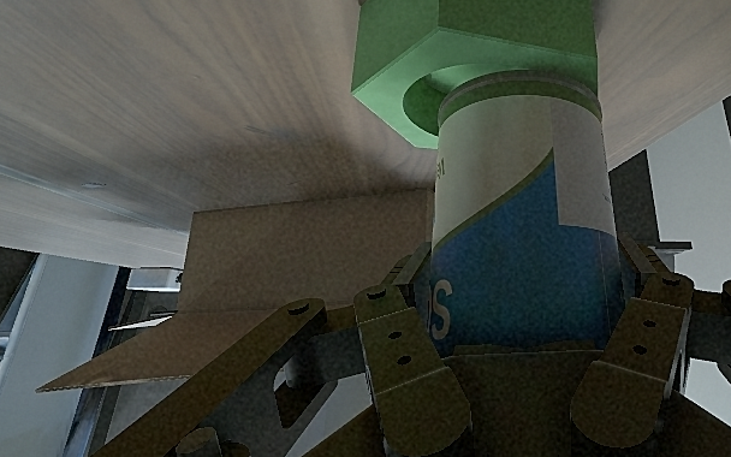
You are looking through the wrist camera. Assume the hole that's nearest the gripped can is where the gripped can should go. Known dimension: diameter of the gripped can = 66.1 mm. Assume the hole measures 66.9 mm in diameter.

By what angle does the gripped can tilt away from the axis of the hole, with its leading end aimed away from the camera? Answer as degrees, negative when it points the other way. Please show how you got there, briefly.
If it were straight, the gripped can would be seen about 63° from end-on
It's seen about 59° from end-on
Its back end leans 63 - 59 = 4° nearer to the camera, so its leading end points further from the camera
Final answer: 4

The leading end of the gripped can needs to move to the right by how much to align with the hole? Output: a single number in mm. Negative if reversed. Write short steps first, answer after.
Leading end at [520, 121], hole at [488, 112]
Gap along the axis ≈ 3.7 mm
Pushed straight in, it lands at [520, 113]
Its miss has a component of 31.9 px to the right
Scale that way ≈ 2.43 px/mm
Offset = 31.9 / 2.43 = 13.1 mm
Final answer: -13.1

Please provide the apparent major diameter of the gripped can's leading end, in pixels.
163

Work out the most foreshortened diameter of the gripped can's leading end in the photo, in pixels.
87

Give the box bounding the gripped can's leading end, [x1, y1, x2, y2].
[438, 69, 601, 156]

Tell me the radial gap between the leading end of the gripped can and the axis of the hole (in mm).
13.2

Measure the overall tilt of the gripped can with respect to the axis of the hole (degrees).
4
